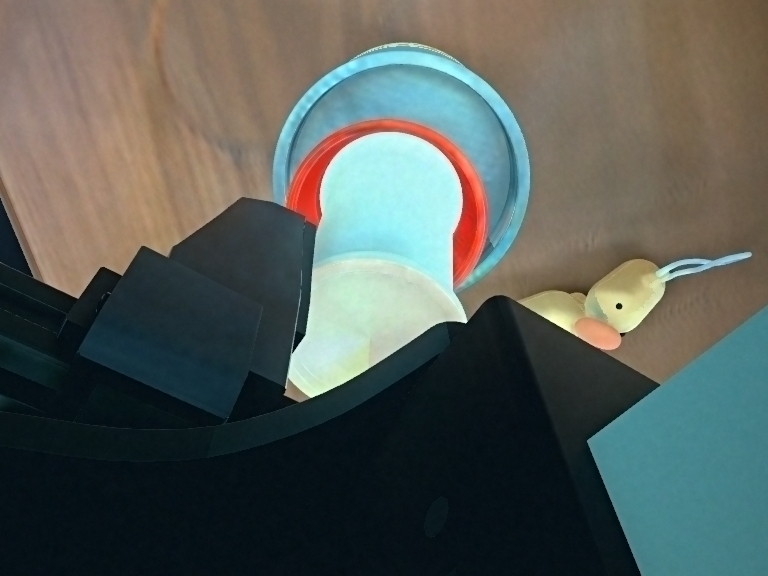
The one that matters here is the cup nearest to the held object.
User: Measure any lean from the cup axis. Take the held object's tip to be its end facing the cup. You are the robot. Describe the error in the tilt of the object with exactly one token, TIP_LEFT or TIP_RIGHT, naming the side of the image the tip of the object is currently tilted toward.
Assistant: TIP_RIGHT
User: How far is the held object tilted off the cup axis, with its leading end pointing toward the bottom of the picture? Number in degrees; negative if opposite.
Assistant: -11
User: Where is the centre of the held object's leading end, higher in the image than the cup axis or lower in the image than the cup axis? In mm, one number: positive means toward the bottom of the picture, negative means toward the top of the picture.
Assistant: -10
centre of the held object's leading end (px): (391, 198)
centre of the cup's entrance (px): (386, 224)
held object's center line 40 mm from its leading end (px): (374, 309)
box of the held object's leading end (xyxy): [321, 130, 462, 259]
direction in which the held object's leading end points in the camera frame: [0.07, -0.55, 0.83]
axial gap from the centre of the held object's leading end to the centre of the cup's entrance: 15 mm
